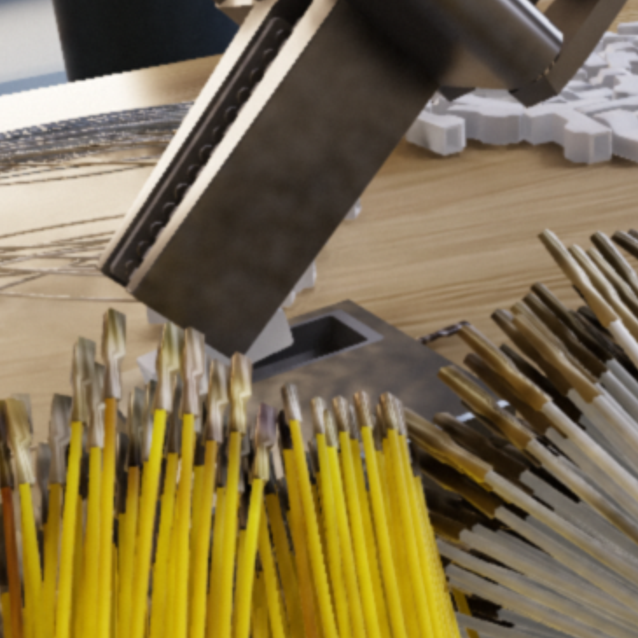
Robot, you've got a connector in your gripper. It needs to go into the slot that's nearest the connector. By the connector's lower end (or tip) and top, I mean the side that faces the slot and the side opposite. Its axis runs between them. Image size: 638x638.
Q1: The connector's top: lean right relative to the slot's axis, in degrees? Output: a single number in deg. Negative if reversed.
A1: -10

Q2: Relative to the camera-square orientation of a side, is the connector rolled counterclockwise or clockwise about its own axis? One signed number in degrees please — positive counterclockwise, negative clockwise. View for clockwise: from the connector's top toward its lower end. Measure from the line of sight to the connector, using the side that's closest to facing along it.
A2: 14

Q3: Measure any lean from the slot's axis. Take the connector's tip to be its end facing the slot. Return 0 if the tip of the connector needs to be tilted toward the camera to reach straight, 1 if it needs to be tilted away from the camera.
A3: 1

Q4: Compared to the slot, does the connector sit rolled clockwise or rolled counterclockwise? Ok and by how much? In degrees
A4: clockwise, 2°

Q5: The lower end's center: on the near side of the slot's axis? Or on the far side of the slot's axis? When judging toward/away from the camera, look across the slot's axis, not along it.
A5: near side

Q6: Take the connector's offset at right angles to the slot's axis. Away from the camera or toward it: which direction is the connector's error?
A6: Toward the camera.
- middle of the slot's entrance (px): (279, 350)
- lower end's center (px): (220, 366)
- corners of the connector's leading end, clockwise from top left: (147, 389), (272, 329), (295, 344), (164, 406)
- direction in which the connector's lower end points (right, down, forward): [0.33, 0.87, 0.36]
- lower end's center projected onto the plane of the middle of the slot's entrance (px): (222, 379)
